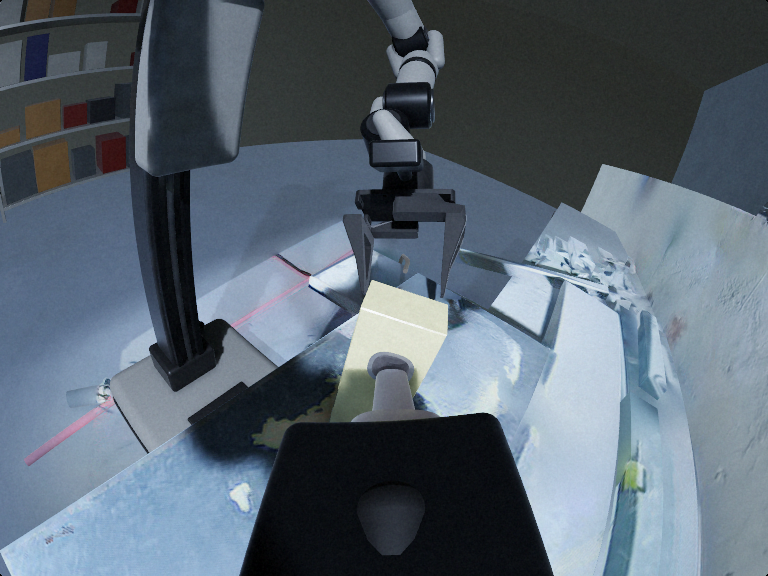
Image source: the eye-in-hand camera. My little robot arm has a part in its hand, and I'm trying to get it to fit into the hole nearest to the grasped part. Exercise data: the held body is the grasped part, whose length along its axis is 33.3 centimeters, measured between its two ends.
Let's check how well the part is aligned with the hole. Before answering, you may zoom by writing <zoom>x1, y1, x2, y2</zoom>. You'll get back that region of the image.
<zoom>350, 320, 450, 420</zoom>
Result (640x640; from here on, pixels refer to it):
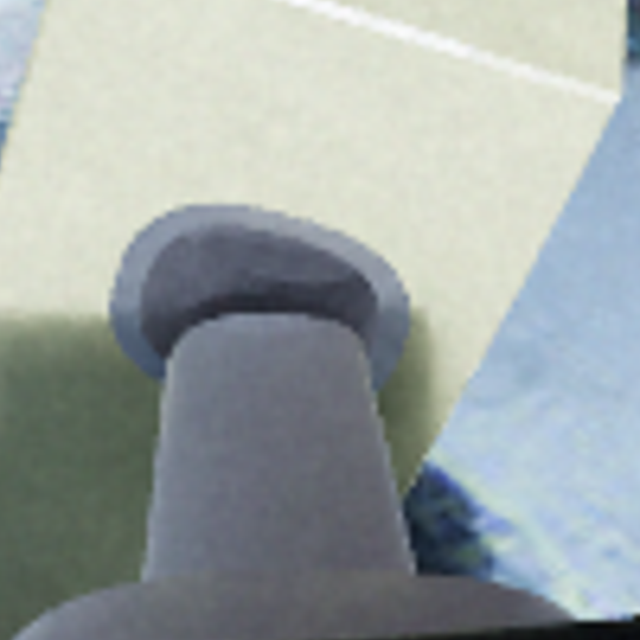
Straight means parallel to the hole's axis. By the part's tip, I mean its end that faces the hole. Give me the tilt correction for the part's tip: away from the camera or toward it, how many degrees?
Away from the camera, 12.0°
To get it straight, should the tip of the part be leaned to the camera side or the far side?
Lean it 12.0° to the far side.
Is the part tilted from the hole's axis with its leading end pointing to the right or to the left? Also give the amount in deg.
Left, 13.7°
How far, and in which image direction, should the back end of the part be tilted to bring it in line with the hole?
13.7° to the left
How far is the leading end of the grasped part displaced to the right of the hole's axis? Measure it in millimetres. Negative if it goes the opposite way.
+1.3
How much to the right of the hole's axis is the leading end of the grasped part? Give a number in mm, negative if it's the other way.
+1.3
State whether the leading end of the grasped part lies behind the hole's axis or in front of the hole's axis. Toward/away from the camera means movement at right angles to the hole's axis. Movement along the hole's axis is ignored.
In front
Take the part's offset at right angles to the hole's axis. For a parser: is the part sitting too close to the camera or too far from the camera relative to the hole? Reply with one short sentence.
It is too close to the camera.
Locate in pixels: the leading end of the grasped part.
[264, 362]
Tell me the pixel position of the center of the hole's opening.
[258, 316]
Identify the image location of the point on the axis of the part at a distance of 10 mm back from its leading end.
[270, 467]
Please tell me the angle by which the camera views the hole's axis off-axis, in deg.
46.4°
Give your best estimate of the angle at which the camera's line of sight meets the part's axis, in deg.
60.6°
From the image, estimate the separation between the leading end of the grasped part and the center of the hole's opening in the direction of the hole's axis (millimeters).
7.8 mm
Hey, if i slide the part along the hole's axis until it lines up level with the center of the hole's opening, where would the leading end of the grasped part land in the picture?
[278, 297]
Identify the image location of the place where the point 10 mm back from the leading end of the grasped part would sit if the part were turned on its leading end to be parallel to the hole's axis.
[244, 450]
